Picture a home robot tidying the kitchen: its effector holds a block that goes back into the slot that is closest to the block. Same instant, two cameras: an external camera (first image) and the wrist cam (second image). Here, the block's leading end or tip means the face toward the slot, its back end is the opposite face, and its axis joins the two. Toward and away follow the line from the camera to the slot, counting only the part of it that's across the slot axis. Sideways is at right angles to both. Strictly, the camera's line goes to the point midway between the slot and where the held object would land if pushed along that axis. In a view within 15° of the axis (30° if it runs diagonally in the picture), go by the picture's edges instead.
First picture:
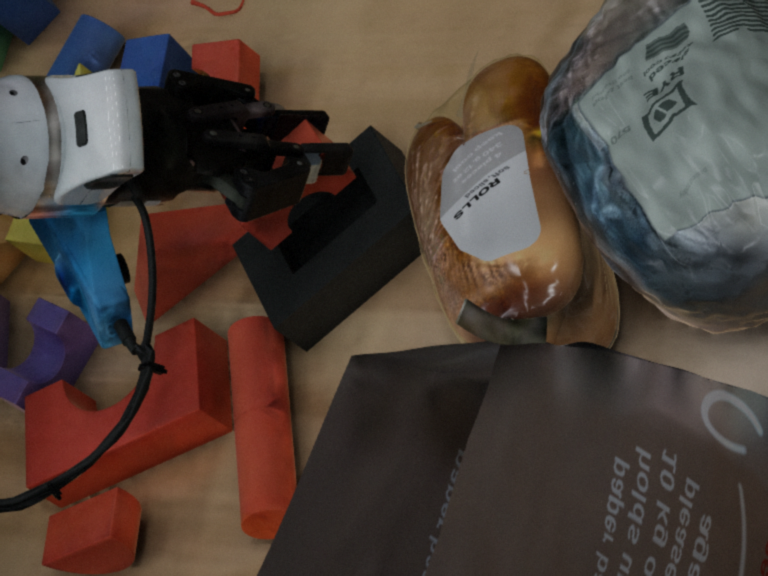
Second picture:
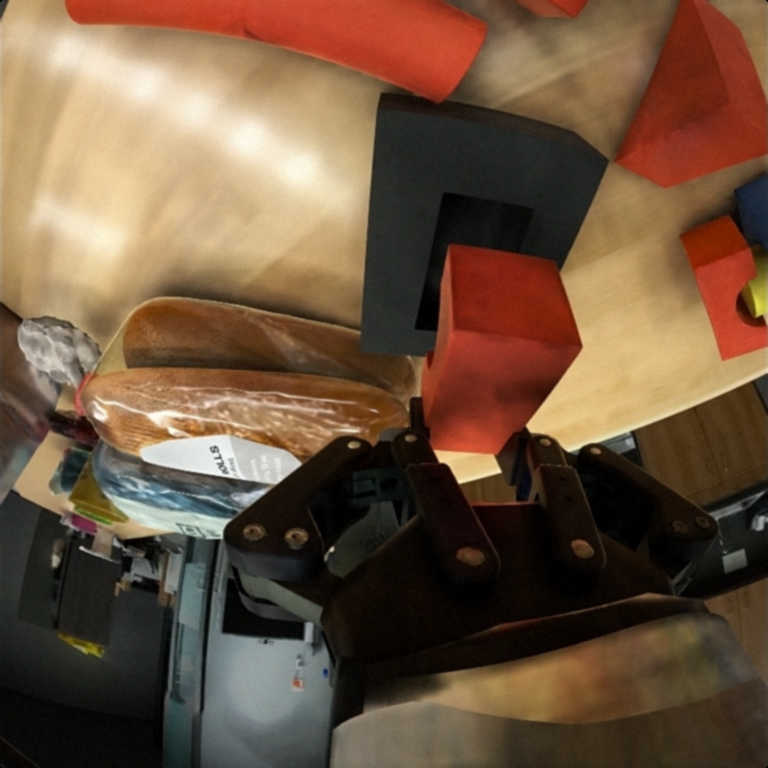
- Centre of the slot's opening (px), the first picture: (325, 220)
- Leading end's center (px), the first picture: (303, 197)
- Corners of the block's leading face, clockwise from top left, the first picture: (249, 216), (334, 143), (357, 177), (271, 251)
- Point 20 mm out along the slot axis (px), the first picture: (307, 206)
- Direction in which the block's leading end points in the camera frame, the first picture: [0.51, 0.43, 0.75]
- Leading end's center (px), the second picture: (478, 325)
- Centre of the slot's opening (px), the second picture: (468, 274)
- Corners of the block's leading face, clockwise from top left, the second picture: (448, 242), (555, 259), (496, 382), (421, 374)
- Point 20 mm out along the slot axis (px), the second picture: (475, 305)
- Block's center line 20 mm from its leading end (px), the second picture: (482, 367)
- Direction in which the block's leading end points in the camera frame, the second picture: [0.09, -0.84, 0.54]
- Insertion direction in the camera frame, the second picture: [0.03, -0.81, 0.58]
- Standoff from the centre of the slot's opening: 28.5 mm
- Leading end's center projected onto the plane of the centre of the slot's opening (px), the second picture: (469, 280)
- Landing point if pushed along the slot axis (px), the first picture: (328, 216)

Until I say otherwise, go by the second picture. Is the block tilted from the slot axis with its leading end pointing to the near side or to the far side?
Near side

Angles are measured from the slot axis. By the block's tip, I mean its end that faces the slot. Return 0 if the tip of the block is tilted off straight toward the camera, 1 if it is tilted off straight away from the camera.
0

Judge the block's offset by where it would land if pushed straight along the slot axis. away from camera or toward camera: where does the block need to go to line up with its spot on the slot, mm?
toward camera, 3.3 mm

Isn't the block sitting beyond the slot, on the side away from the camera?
Yes

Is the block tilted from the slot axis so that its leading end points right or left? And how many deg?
Right, 4.0 degrees

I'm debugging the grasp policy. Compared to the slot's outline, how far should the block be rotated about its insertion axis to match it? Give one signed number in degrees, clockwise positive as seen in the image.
2.6°

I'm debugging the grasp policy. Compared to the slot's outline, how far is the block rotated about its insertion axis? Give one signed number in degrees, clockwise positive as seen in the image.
-2.6°

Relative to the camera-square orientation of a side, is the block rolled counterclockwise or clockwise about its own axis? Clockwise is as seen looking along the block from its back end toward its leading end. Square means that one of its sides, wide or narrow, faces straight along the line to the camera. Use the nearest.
Clockwise
